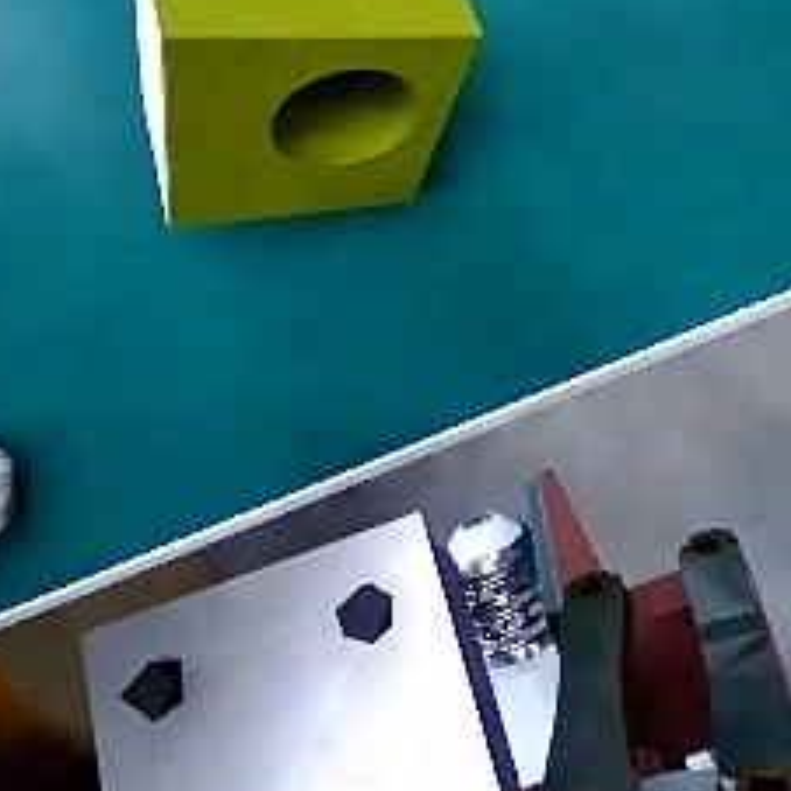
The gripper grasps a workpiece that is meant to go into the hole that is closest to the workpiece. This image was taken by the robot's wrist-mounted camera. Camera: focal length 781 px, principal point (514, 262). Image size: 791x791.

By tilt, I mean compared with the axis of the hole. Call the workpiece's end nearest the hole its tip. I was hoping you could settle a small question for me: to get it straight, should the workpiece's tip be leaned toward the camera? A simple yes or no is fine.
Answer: No

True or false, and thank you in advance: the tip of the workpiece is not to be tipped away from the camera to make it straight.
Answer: False
